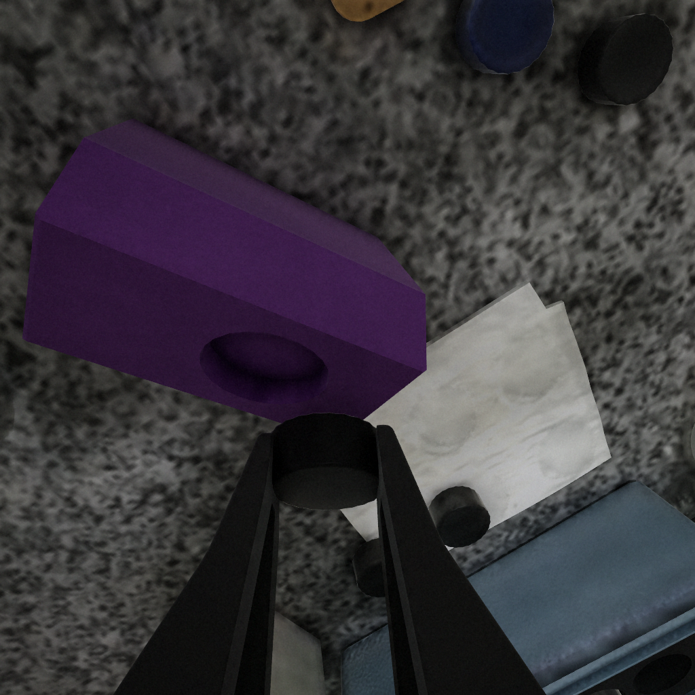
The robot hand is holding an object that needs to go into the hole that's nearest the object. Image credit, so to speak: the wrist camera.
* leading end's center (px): (325, 438)
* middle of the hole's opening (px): (264, 371)
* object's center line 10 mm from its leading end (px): (326, 478)
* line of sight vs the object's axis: 62°
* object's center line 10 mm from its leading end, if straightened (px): (321, 478)
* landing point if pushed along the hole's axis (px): (330, 394)
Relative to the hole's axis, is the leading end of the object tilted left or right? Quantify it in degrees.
left, 7°
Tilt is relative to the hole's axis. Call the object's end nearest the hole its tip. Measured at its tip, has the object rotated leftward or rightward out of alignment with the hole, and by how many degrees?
Leftward, 7°
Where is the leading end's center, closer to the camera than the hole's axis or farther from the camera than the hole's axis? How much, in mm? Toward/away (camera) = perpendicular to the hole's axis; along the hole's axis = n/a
farther, 6.0 mm
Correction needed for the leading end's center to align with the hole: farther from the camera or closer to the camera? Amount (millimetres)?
closer, 6.0 mm
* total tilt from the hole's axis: 7°
